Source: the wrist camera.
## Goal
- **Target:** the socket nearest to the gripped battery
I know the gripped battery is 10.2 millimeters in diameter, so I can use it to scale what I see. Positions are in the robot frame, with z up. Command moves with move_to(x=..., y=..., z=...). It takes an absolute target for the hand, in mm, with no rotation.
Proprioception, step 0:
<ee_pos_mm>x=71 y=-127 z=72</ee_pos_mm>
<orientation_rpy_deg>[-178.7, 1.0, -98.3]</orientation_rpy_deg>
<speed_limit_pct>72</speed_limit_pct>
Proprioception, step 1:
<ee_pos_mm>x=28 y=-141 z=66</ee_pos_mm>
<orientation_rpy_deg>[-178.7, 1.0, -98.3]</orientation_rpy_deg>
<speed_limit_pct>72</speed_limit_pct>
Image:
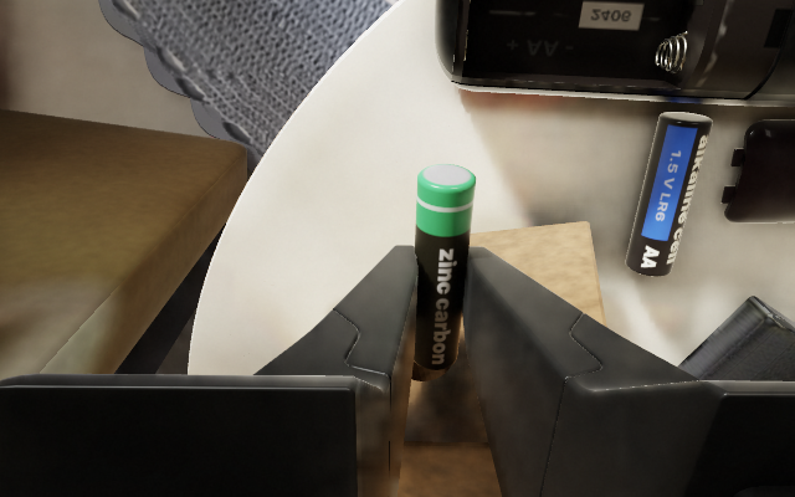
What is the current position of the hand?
x=28 y=-141 z=66

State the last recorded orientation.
[-178.7, 1.0, -98.3]
